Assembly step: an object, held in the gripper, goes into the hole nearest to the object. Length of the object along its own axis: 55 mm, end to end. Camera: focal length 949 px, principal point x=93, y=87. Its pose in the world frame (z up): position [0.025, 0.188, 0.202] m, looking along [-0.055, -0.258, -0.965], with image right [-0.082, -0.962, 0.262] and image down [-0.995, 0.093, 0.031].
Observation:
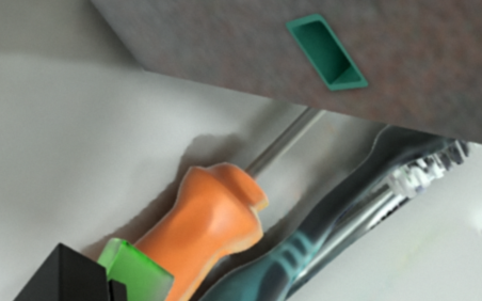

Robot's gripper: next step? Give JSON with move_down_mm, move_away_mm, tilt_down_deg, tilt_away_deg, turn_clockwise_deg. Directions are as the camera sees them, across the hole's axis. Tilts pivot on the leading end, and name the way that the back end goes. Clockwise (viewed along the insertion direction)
{"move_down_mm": -2.8, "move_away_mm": -0.4, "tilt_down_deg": -19, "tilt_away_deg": 2, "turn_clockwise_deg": 0}
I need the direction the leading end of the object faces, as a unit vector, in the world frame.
[0.78, -0.60, -0.15]
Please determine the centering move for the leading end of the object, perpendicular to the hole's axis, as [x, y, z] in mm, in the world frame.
[2.3, 1.6, -0.6]
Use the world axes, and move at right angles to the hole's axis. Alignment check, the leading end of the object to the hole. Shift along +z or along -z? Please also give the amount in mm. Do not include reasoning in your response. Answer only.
0.6 mm -z
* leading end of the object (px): x=144, y=253
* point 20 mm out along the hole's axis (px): x=219, y=153
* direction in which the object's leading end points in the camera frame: [0.48, -0.84, 0.26]
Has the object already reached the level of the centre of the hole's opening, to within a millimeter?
no
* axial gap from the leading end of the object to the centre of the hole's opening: 36.1 mm
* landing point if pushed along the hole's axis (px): x=339, y=70
